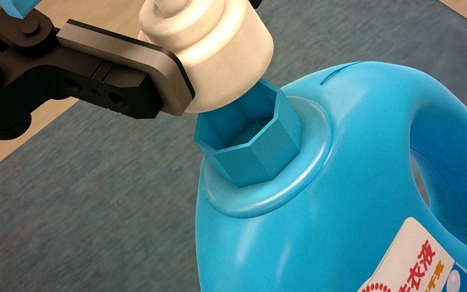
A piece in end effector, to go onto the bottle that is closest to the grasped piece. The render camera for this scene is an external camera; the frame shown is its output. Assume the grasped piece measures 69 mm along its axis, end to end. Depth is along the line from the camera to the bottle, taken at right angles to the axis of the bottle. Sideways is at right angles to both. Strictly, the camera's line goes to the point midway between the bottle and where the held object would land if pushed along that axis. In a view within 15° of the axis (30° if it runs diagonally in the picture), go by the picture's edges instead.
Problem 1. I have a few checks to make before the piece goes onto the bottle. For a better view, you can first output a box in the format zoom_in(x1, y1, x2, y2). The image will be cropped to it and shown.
zoom_in(130, 0, 360, 230)
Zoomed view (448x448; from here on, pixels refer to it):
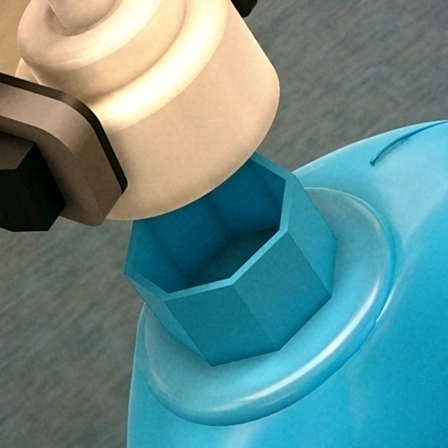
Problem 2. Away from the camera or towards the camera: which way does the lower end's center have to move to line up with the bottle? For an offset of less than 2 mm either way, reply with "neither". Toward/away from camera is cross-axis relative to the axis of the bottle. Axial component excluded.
Towards
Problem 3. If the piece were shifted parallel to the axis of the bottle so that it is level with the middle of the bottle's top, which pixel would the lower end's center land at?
(216, 194)
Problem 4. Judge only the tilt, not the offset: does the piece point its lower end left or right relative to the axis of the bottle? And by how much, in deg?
0°
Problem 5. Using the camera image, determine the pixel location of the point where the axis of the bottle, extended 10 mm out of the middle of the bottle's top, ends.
(178, 180)
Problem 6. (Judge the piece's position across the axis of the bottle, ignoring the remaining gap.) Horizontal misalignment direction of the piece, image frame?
right
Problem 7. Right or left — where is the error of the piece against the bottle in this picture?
Right
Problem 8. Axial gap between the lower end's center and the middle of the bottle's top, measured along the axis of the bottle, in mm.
14.8 mm
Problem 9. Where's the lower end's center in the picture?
(172, 130)
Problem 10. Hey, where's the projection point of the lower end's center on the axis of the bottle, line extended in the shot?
(163, 159)
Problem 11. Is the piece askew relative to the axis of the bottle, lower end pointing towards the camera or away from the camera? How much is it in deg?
Towards, 1°
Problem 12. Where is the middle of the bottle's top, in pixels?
(208, 224)
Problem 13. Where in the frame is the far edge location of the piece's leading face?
(134, 75)
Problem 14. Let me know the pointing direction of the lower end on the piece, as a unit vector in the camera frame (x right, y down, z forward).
[0.45, 0.64, 0.63]
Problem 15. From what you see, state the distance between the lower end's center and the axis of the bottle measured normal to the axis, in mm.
5.9 mm
